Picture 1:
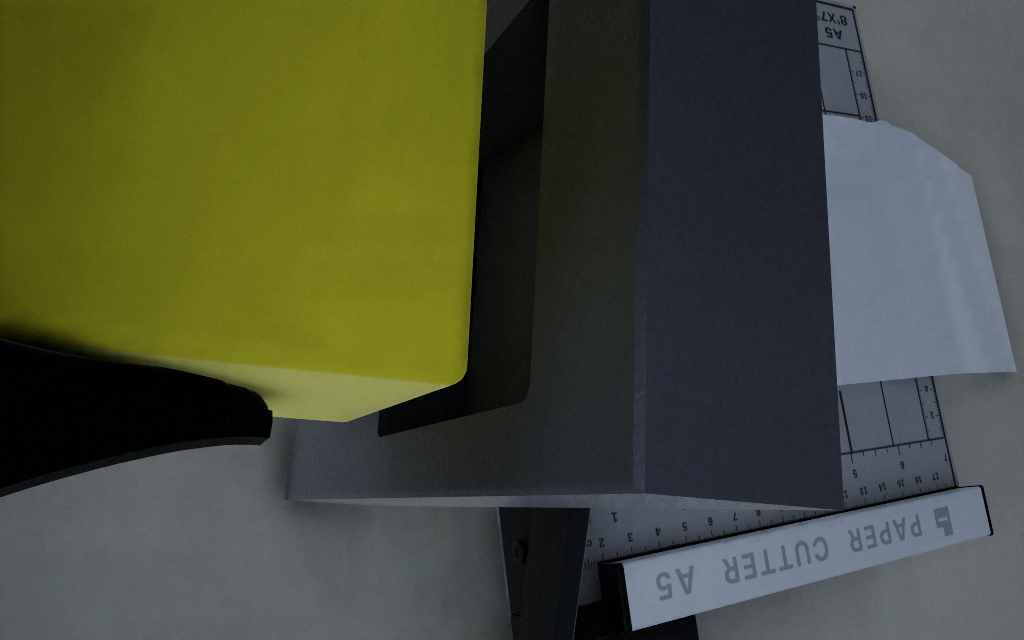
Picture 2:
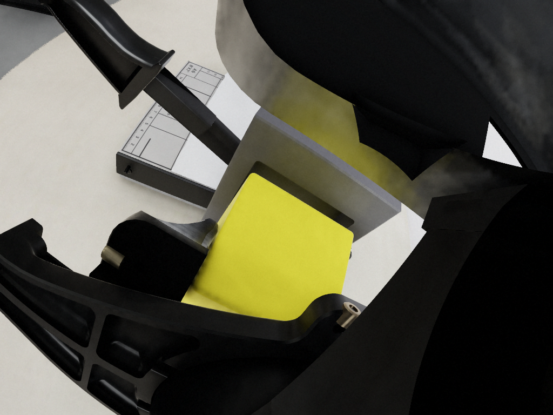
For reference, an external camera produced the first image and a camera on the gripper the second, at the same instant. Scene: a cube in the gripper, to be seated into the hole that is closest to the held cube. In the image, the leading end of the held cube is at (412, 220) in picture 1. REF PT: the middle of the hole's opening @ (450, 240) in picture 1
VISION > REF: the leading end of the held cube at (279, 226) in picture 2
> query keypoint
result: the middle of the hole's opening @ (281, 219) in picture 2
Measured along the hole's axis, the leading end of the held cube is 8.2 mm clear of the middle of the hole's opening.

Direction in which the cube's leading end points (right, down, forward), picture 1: [0.91, 0.13, 0.39]
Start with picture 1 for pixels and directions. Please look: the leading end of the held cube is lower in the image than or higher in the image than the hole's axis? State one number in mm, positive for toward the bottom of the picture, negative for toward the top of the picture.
-1.8
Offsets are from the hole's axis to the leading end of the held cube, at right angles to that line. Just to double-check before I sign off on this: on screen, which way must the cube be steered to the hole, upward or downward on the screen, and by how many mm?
Downward, 1.8 mm
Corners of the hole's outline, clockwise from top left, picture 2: (256, 159), (356, 221), (299, 261), (221, 217)
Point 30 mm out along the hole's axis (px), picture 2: (264, 261)
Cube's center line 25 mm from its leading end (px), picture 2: (264, 264)
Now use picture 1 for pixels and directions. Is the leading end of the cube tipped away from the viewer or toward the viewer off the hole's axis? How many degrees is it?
2.0° toward
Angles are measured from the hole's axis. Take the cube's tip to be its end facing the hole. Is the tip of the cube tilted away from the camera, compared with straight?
No
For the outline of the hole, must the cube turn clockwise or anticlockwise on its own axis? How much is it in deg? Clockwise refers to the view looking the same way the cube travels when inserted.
1.2° anticlockwise
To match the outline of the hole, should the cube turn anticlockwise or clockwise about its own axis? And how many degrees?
1.2° anticlockwise
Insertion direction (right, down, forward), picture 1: [0.89, 0.17, 0.43]
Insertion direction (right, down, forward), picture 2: [0.31, -0.72, 0.63]
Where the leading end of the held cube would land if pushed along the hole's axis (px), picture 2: (283, 216)
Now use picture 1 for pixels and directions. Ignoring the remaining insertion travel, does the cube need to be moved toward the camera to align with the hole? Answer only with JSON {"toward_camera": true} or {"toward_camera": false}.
{"toward_camera": false}
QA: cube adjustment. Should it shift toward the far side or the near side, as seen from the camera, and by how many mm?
Far side, 3.1 mm
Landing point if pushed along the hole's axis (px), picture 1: (459, 230)
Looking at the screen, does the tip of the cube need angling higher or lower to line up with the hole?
Lower
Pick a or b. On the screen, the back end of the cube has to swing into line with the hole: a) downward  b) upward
b
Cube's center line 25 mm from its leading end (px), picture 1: (249, 189)
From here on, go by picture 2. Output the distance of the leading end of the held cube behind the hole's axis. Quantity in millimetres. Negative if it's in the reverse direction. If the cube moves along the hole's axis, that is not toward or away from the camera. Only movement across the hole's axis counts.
-3.6
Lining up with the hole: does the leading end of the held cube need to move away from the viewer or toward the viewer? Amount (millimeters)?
3.6 mm away
